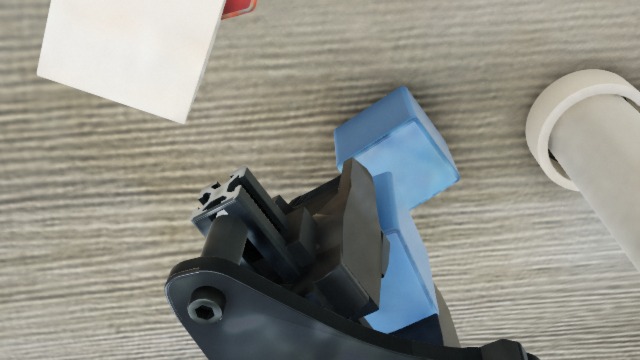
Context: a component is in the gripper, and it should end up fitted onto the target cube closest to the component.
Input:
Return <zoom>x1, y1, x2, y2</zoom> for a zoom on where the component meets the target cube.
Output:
<zoom>190, 30, 520, 360</zoom>
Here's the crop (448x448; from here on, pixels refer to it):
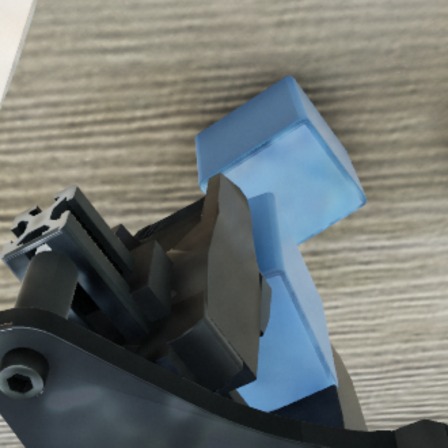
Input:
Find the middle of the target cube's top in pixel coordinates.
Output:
(284, 195)
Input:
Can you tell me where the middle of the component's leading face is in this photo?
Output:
(228, 271)
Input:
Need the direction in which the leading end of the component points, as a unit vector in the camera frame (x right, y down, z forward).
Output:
[0.02, -0.51, 0.86]
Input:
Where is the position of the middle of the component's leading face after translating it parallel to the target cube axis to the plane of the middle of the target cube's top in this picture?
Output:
(217, 184)
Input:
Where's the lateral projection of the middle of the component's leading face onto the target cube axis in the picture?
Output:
(307, 282)
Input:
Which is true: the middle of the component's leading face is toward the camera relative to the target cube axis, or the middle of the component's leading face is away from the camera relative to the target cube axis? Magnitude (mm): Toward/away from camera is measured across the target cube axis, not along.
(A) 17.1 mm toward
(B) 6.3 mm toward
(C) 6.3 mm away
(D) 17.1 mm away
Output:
B
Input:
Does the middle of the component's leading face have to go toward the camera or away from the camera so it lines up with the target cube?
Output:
Away
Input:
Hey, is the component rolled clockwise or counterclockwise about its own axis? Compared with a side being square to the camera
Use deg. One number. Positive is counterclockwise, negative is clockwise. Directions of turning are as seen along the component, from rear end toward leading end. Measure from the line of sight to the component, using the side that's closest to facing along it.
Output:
19
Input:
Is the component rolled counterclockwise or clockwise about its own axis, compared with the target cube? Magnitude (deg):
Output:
Clockwise, 14°
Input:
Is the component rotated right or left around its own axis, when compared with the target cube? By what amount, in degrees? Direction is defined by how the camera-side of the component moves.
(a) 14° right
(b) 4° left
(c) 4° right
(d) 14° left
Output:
a
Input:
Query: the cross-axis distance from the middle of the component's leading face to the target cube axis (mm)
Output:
16.3 mm
